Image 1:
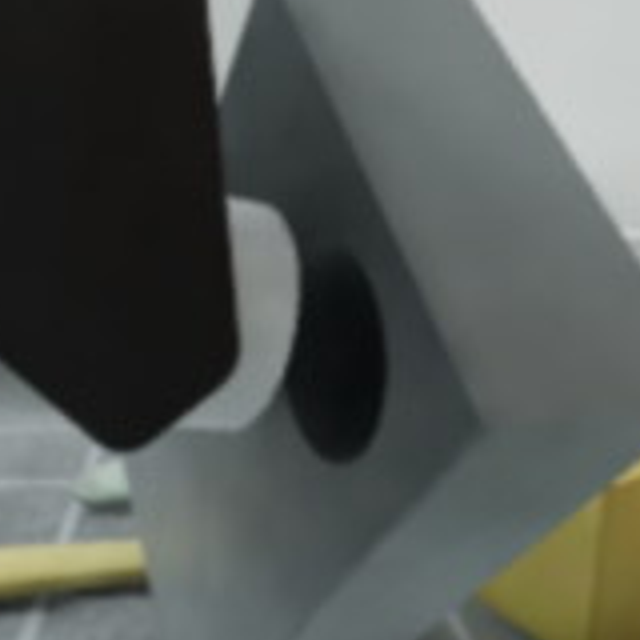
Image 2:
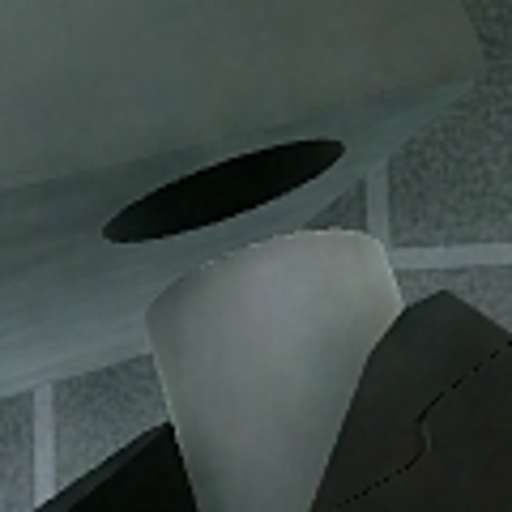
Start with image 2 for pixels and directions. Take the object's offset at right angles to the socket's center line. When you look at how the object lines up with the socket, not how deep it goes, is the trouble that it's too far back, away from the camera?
No
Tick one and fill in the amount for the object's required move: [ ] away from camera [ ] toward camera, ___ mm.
Away from camera, 5 mm
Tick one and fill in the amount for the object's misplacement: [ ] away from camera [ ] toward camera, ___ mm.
Toward camera, 5 mm
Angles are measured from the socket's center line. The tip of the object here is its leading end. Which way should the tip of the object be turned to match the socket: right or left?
Left
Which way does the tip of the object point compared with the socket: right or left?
Right
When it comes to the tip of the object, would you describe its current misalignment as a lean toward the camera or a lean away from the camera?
Away
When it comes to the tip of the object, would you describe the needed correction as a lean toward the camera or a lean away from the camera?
Toward
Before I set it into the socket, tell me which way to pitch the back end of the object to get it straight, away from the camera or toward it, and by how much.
Away from the camera by 10°
